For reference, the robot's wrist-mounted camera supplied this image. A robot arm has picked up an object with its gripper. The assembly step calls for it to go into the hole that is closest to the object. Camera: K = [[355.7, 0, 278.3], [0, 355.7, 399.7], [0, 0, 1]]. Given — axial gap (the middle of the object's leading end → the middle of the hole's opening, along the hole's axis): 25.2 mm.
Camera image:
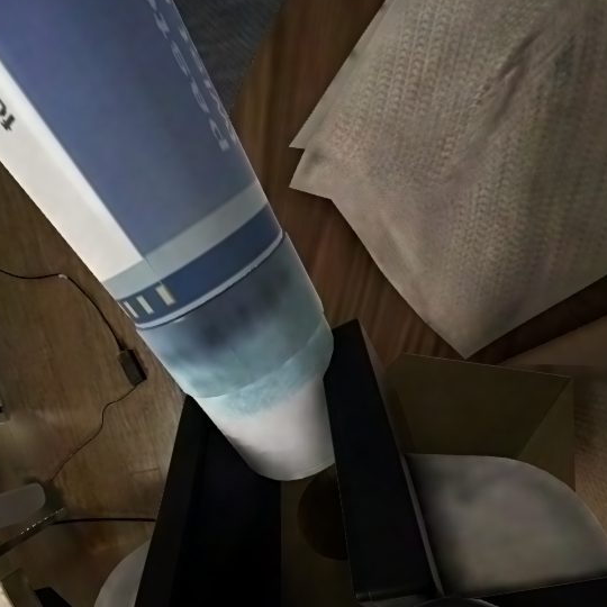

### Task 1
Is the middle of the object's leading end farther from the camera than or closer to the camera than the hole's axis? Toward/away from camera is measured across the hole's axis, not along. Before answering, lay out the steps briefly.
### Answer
Leading end at (305, 430), hole at (349, 503)
Gap along the axis ≈ 25.2 mm
Pushed straight in, it lands at (354, 510)
Its miss has a component of 8.3 px closer to the camera
Scale that way ≈ 3.84 px/mm
Offset = 8.3 / 3.84 = 2.2 mm
=> Closer
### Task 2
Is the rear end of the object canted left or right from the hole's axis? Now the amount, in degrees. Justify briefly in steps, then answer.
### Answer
Leading end at (305, 430)
50 mm back along its center line: (99, 107)
If it were straight, that would be at (106, 104)
The difference has a component of 7.3 px left
At about 9.72 px/mm, that's 7.3 / 9.72 = 0.8 mm
Its rear end leans asin(0.8 / 50) = 1° that way, so its leading end points right
=> 1 deg left
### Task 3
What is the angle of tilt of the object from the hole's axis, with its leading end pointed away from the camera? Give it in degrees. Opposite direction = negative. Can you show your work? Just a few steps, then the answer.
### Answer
Leading end at (305, 430)
50 mm back along its center line: (99, 107)
If it were straight, that would be at (106, 104)
The difference has a component of 0.9 px closer to the camera
At about 2.85 px/mm, that's 0.9 / 2.85 = 0.3 mm
Its rear end leans asin(0.3 / 50) = 0° that way
=> 0
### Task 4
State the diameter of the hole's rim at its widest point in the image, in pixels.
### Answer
117
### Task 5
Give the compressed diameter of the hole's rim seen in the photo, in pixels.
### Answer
97
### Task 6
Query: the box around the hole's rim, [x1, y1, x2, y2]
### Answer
[297, 457, 408, 560]
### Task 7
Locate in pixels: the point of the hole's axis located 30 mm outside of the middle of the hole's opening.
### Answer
(290, 406)
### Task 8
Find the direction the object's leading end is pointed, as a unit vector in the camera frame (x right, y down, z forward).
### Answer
[0.46, 0.71, 0.53]
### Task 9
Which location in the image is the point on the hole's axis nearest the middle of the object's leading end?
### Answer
(301, 424)
